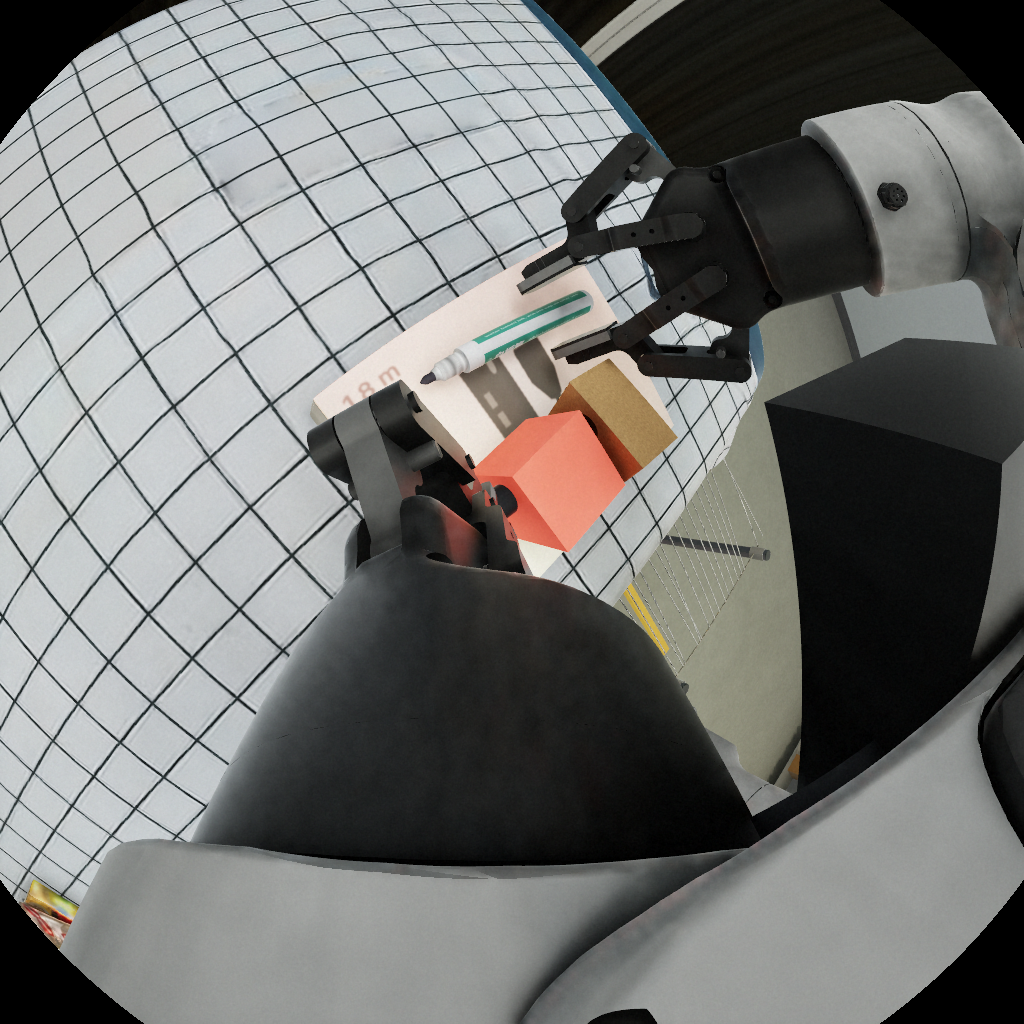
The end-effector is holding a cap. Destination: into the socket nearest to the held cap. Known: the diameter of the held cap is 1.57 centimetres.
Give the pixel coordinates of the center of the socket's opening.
(585, 427)

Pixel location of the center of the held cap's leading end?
(506, 498)

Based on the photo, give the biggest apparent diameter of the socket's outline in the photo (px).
32 px

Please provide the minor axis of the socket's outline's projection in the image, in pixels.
19 px

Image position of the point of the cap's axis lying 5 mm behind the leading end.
(498, 503)

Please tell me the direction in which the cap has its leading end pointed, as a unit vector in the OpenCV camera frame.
[0.69, -0.52, 0.51]

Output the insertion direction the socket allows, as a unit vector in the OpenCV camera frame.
[0.74, -0.56, 0.37]

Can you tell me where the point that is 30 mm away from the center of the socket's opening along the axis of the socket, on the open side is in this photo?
(545, 456)

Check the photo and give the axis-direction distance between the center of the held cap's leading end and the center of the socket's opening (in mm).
60 mm

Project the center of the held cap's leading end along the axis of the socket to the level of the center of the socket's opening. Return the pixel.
(589, 436)

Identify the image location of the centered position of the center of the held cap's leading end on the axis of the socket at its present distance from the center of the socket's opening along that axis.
(500, 488)

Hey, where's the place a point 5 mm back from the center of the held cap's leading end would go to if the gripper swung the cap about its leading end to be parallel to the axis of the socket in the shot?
(498, 504)

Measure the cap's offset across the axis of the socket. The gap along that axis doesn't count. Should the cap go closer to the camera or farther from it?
Closer

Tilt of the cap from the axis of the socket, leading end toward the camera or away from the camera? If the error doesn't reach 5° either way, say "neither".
Away

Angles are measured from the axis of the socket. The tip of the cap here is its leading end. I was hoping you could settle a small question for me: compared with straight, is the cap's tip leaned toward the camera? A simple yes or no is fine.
No

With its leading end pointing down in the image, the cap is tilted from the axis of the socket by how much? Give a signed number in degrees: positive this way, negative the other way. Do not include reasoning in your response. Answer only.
+1
